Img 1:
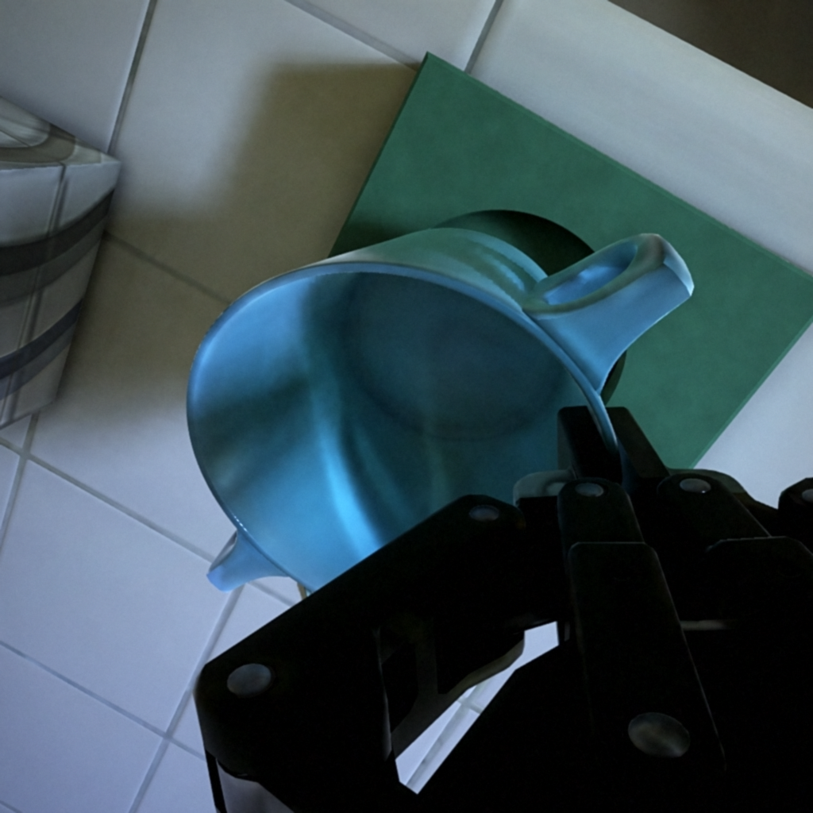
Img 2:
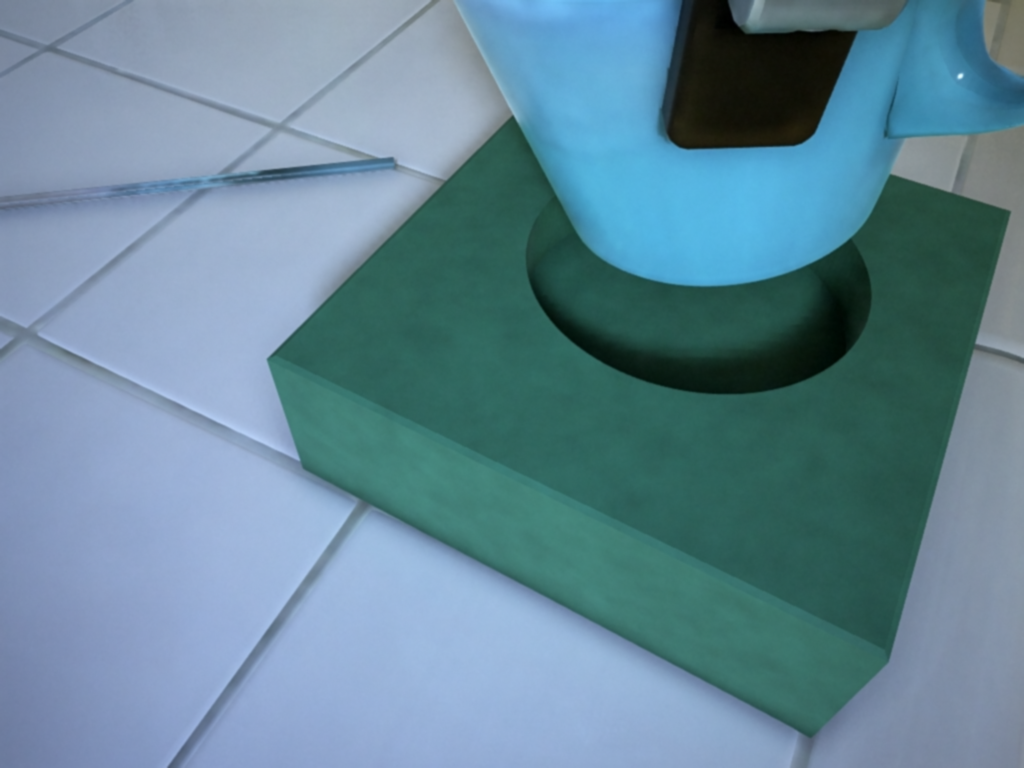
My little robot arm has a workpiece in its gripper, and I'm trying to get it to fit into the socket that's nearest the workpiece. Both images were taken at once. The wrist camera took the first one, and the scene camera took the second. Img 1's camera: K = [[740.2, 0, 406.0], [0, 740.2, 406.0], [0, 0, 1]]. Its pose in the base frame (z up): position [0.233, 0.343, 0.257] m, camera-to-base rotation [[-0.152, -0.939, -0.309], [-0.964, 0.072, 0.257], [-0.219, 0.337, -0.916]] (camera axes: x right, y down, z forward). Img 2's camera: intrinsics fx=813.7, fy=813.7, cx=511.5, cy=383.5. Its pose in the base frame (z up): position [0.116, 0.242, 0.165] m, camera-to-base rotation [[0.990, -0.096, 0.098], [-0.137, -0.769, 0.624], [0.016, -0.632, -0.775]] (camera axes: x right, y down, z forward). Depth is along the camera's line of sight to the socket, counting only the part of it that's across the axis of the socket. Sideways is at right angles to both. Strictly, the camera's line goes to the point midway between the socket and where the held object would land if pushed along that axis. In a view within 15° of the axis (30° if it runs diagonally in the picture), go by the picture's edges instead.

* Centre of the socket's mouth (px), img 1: (493, 341)
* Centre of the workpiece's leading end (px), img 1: (454, 336)
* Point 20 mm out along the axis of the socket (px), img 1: (485, 359)
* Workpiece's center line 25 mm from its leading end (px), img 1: (433, 380)
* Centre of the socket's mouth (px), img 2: (695, 260)
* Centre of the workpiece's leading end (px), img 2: (717, 191)
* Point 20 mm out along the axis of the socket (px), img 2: (714, 188)
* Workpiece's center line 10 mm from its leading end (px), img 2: (716, 153)
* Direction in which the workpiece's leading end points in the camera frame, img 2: [0.21, 0.67, 0.72]
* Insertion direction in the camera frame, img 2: [-0.02, 0.63, 0.78]
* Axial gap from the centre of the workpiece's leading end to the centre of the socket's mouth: 11.5 mm
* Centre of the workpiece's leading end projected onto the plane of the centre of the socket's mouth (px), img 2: (707, 231)
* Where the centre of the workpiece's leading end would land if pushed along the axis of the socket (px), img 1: (460, 326)
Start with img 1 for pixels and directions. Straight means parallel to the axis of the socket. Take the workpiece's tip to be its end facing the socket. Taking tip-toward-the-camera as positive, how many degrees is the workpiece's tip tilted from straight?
13 degrees
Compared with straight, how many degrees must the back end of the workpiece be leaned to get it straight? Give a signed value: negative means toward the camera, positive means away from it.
-13°
